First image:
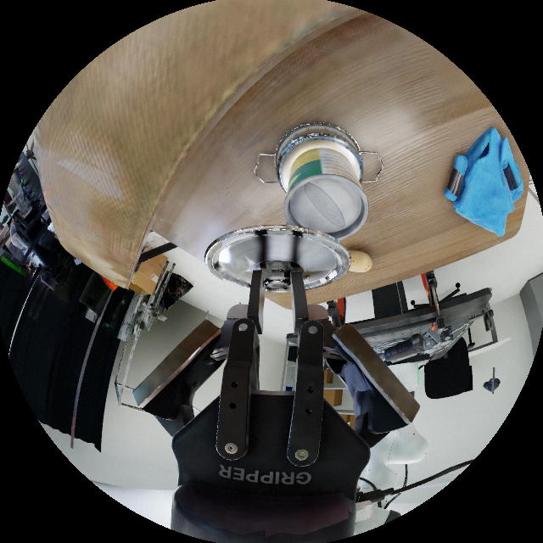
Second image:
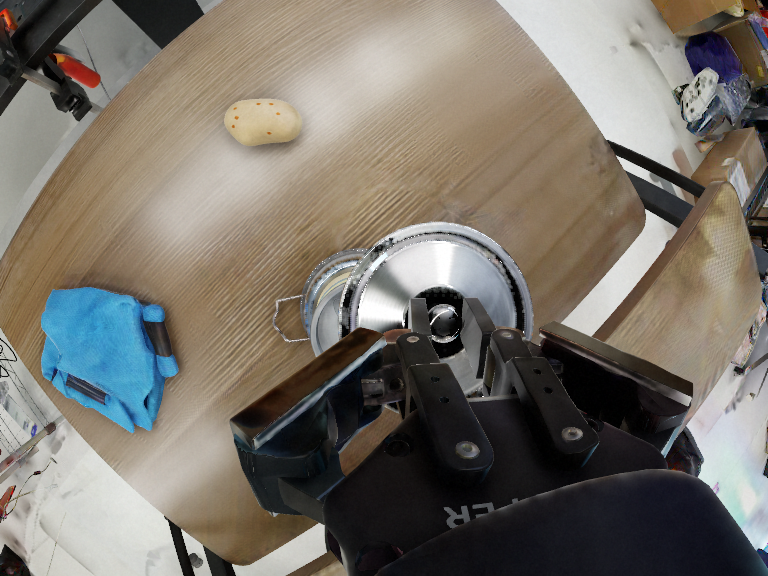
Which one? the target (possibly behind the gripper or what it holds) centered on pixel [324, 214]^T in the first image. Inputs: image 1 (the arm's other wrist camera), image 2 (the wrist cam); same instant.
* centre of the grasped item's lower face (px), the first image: [277, 265]
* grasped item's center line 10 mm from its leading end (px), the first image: [277, 279]
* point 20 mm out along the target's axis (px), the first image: [325, 233]
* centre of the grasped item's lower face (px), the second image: [438, 321]
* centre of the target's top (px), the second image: [368, 331]
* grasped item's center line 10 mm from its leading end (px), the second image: [442, 323]
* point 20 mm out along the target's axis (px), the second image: [371, 340]
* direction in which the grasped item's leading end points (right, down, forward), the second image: [-0.03, 0.03, 1.00]
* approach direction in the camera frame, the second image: [-0.13, -0.14, 0.98]
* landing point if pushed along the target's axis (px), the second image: [420, 306]
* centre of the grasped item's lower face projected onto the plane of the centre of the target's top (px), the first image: [284, 225]

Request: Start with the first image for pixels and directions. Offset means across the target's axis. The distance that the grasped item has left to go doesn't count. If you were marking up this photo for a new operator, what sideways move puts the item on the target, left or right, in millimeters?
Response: Right, 31.7 mm

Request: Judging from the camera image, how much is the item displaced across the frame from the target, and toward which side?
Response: 31.7 mm toward the left

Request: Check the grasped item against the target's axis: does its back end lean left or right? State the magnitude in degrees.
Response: 5.2° right

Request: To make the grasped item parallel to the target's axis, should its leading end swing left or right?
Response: right

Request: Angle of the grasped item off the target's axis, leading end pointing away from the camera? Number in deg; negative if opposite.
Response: -10.4

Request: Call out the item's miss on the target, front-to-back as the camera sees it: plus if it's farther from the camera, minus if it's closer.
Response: +13.3 mm

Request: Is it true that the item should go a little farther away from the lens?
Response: No
